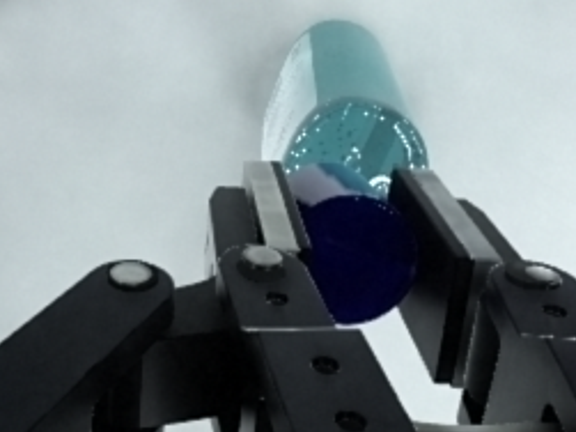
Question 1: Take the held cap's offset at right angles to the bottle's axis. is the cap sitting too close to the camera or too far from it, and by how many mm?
too close to the camera, 6.9 mm
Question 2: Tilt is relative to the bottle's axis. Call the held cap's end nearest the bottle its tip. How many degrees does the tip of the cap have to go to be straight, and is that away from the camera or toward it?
7°, toward the camera
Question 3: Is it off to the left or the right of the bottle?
left
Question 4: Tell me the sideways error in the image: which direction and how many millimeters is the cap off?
Left, 3.7 mm
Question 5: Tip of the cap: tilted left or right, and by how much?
Left by 8°
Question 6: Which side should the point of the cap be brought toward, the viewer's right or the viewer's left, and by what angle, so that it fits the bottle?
The viewer's right, 8°
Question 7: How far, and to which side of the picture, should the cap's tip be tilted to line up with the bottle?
8° to the right
